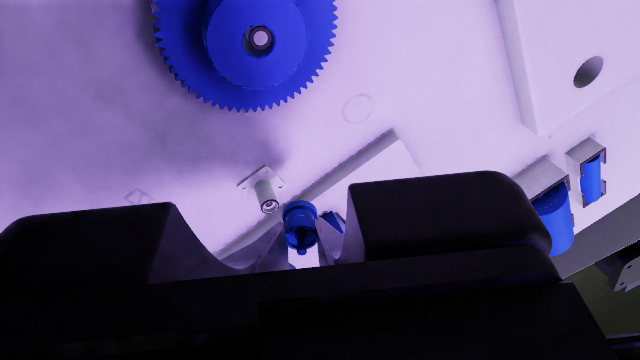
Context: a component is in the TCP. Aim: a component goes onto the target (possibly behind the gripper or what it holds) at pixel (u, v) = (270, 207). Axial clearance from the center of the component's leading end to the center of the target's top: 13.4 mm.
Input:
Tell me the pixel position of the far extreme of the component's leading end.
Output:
(303,225)
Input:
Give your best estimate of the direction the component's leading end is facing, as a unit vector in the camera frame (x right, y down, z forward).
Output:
[-0.07, -0.60, 0.80]
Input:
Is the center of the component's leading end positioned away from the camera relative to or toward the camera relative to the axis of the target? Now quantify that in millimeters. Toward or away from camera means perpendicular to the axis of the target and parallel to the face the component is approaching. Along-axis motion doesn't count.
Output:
Toward, 3.4 mm
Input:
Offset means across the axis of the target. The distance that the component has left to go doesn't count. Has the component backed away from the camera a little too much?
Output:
No
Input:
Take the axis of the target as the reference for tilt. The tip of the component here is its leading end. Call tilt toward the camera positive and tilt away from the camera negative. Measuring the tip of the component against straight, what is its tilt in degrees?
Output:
-6°
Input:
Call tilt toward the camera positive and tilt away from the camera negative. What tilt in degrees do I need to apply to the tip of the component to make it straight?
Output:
+6°
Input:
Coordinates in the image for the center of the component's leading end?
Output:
(299,212)
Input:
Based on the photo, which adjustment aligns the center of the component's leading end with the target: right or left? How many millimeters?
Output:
Left, 10.9 mm
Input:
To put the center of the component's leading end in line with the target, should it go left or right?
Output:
Left
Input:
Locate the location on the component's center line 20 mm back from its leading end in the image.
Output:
(301,247)
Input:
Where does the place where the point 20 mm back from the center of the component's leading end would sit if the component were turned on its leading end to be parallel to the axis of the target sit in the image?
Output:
(315,247)
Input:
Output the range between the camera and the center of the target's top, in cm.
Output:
18.1 cm
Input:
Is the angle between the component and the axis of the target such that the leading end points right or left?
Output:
Right
